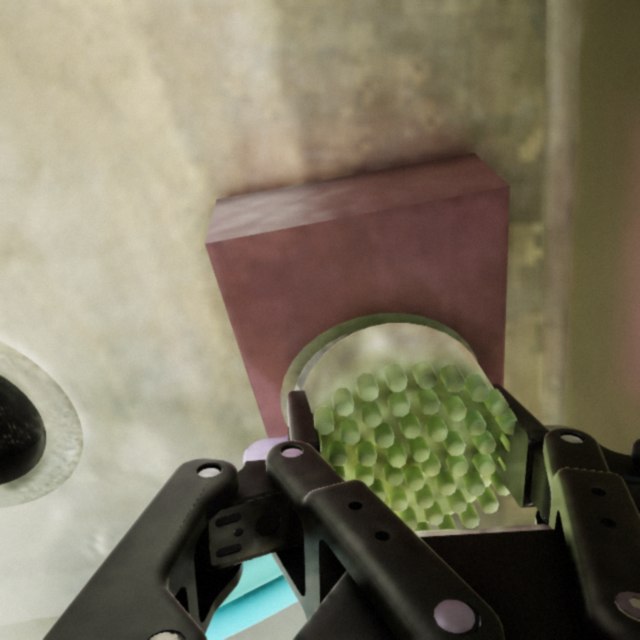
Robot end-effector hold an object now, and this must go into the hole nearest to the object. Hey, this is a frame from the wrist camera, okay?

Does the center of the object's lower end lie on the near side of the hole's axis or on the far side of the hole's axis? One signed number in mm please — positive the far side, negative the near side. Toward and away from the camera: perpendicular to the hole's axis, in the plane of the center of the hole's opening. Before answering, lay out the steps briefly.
Leading end at (389, 398), hole at (381, 397)
Gap along the axis ≈ 10.2 mm
Pushed straight in, it lands at (384, 378)
Its miss has a component of 17.1 px to the near side
Scale that way ≈ 2.11 px/mm
Offset = 17.1 / 2.11 = 8.1 mm
So: -8.1

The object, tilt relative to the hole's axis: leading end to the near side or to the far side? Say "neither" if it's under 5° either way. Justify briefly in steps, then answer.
If it were straight, the object would be seen about 44° from end-on
It's seen about 37° from end-on
Its rear end leans 44 - 37 = 7° to the near side, so its leading end points to the far side
So: Far side

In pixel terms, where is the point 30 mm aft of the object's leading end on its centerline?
(409, 459)

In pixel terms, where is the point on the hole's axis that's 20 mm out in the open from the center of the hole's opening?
(391, 438)

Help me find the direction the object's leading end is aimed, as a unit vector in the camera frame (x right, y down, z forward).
[-0.07, -0.45, 0.89]
